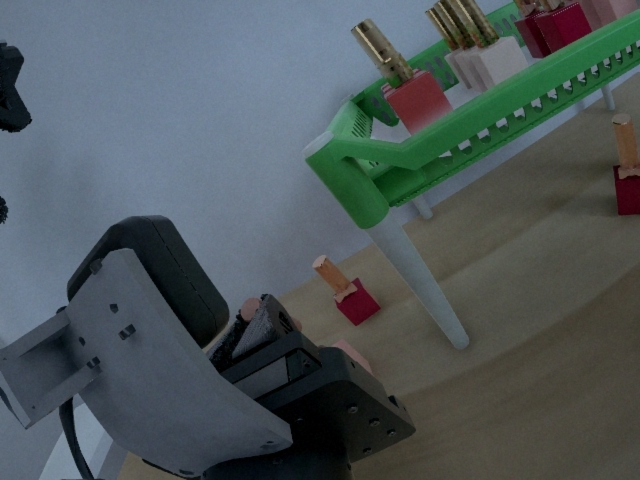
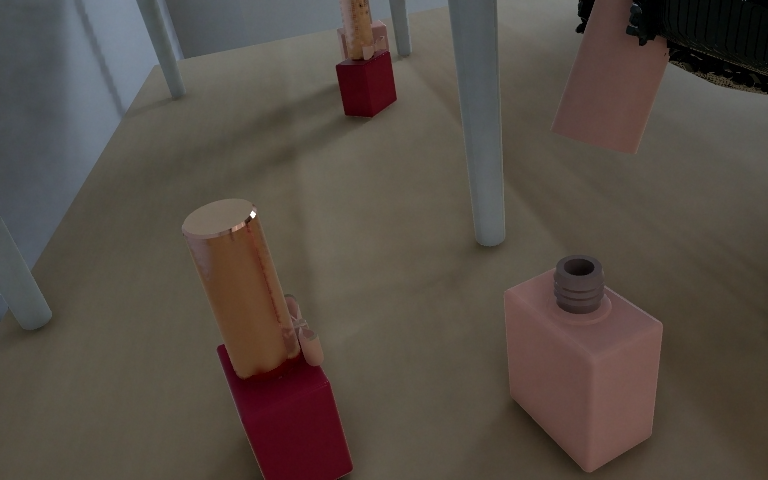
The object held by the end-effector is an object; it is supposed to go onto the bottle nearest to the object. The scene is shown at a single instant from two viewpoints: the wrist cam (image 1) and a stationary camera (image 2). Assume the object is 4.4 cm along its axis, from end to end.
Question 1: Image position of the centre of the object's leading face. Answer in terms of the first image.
(291, 329)
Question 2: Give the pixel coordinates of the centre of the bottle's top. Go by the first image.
(319, 350)
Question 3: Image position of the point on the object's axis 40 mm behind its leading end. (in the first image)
(254, 311)
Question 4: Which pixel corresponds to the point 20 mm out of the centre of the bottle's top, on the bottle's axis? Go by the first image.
(301, 335)
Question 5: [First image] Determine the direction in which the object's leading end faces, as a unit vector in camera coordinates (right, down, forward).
[0.46, 0.50, 0.73]
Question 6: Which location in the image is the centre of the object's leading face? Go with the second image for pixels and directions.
(592, 141)
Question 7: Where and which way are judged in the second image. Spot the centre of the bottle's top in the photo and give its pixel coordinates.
(578, 267)
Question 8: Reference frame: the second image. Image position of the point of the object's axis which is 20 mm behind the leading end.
(627, 40)
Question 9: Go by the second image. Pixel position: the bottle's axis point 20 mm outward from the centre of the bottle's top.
(580, 189)
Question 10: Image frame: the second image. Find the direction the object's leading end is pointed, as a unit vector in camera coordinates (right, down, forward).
[-0.23, 0.92, 0.30]
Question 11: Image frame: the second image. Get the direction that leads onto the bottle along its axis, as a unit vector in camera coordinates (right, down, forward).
[0.16, 0.84, 0.52]
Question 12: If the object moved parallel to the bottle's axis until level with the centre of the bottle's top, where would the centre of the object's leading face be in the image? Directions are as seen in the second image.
(589, 265)
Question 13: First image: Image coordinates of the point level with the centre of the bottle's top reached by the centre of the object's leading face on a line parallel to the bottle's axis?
(318, 352)
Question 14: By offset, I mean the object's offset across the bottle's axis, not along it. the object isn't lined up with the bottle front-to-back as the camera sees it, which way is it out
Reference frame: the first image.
forward, toward the camera
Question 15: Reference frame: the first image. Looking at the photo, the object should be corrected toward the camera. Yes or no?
No
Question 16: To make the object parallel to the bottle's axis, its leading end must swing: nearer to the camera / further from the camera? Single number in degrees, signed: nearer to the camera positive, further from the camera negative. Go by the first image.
+25
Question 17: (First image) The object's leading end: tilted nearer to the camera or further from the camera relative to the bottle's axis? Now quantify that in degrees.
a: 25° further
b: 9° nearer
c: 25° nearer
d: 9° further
a
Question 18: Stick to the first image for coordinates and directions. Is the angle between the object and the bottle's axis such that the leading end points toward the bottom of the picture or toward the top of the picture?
up
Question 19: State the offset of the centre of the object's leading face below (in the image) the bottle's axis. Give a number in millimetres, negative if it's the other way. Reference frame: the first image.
+1.7
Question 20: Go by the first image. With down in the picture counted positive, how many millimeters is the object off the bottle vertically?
1.7 mm
